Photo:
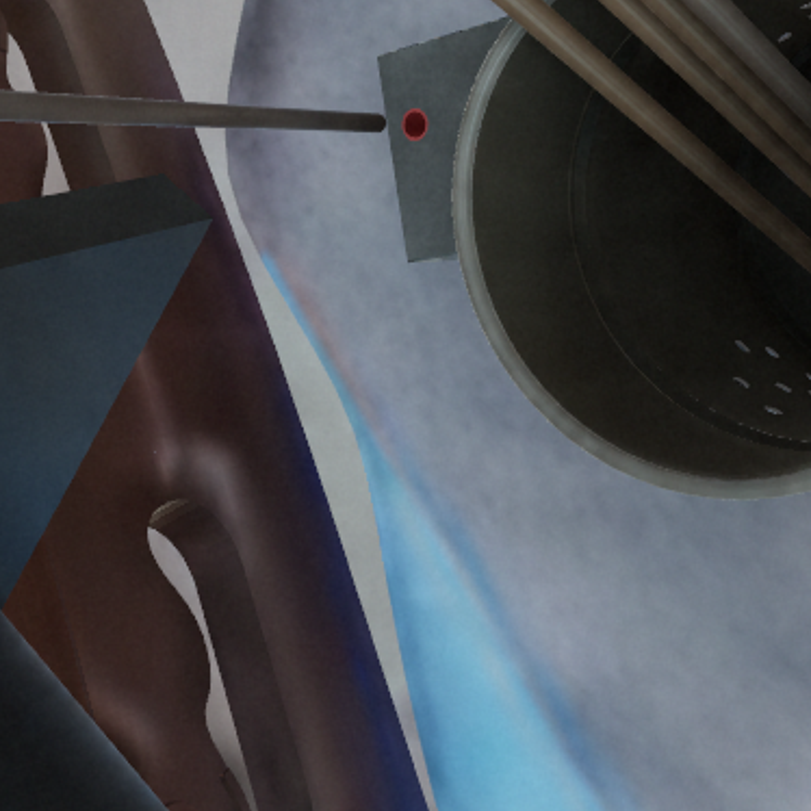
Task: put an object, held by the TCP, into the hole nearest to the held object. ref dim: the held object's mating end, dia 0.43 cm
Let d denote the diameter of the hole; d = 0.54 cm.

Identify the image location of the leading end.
[380, 123]

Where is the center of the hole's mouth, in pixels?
[414, 124]

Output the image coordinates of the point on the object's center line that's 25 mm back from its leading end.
[299, 119]

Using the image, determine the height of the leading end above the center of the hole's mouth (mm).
7.9

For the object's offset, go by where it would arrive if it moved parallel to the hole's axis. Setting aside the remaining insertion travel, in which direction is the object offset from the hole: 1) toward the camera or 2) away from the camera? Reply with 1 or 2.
2

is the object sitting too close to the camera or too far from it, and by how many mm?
too far from the camera, 2.7 mm

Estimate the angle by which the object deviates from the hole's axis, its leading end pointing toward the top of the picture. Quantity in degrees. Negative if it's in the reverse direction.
0

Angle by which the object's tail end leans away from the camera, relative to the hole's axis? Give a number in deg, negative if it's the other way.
0

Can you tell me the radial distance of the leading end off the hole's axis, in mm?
2.7
